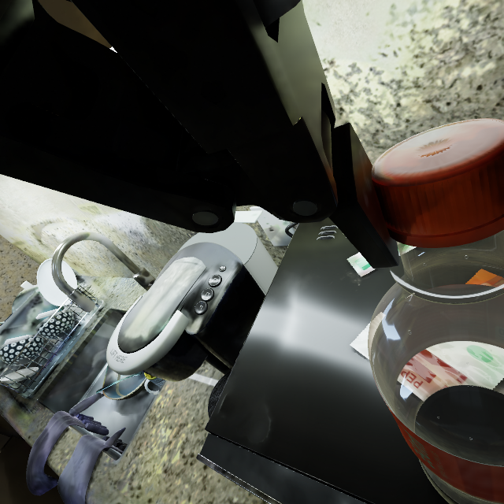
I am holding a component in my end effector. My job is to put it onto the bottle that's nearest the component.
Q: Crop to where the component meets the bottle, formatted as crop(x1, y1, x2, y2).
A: crop(244, 80, 504, 340)
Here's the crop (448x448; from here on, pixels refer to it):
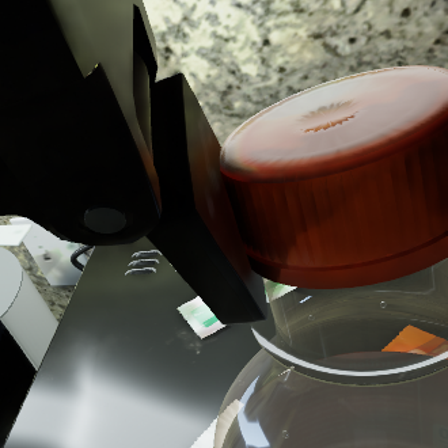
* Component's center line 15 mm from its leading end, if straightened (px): [337, 136]
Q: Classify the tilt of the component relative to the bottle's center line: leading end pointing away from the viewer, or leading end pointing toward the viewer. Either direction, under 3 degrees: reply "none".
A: Toward
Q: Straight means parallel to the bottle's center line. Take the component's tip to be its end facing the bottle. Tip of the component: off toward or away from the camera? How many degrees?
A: Toward, 8.6°
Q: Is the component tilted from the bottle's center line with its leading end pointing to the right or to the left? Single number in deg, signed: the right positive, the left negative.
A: 2.3
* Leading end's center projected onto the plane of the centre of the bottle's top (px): [361, 294]
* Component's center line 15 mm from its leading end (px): [330, 130]
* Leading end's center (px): [350, 225]
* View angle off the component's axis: 58.2 degrees
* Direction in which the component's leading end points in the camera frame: [0.45, 0.77, 0.44]
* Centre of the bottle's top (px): [357, 295]
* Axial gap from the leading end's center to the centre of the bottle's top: 14.8 mm
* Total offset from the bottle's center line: 0.5 mm
